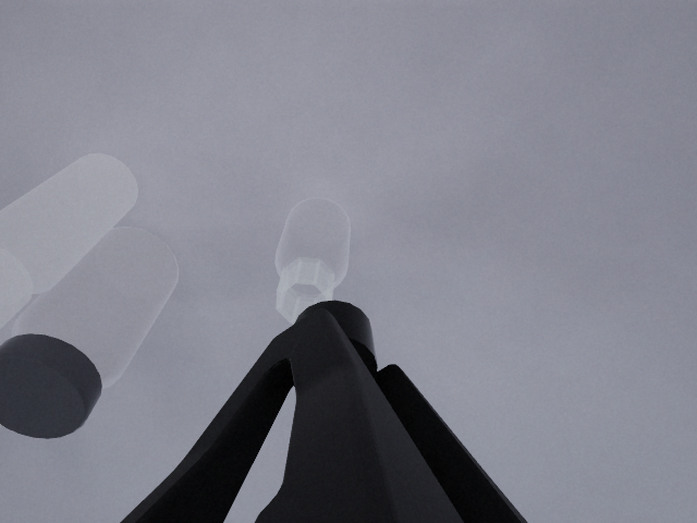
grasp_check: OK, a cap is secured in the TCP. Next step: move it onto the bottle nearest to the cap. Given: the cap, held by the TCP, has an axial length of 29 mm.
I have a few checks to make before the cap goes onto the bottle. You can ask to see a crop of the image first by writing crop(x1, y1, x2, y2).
crop(210, 220, 430, 440)
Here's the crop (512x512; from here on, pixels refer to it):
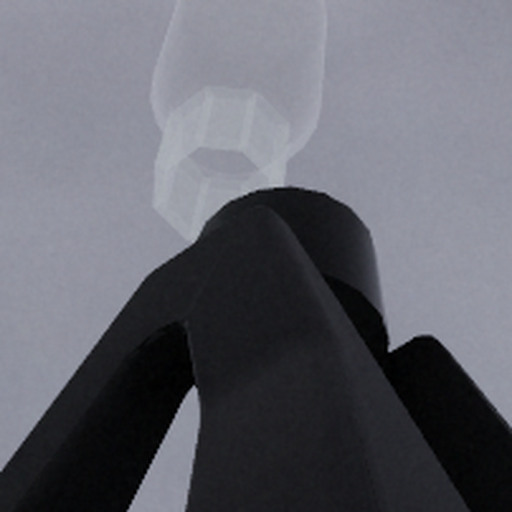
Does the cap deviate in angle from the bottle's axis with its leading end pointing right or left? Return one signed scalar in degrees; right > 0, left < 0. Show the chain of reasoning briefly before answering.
Leading end at (284, 263)
10 mm back along its center line: (285, 328)
If it were straight, that would be at (277, 329)
The difference has a component of 7.7 px right
At about 10.88 px/mm, that's 7.7 / 10.88 = 0.7 mm
Its back end leans asin(0.7 / 10) = 4° that way, so its leading end points left
So: -4
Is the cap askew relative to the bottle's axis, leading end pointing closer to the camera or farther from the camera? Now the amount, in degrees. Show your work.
Leading end at (284, 263)
10 mm back along its center line: (285, 328)
If it were straight, that would be at (277, 329)
The difference has a component of 2.3 px closer to the camera
At about 8.47 px/mm, that's 2.3 / 8.47 = 0.3 mm
Its back end leans asin(0.3 / 10) = 2° that way, so its leading end points farther from the camera
So: 2° farther
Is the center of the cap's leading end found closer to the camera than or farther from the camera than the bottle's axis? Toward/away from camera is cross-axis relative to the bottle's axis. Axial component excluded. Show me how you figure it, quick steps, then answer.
Leading end at (284, 263), bottle at (217, 192)
Gap along the axis ≈ 6.8 mm
Pushed straight on, it lands at (288, 223)
Its miss has a component of 20.9 px farther from the camera
Scale that way ≈ 7.98 px/mm
Offset = 20.9 / 7.98 = 2.6 mm
So: farther
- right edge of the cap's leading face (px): (375, 272)
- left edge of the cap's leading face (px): (191, 254)
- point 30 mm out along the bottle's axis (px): (176, 398)
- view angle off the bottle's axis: 34°
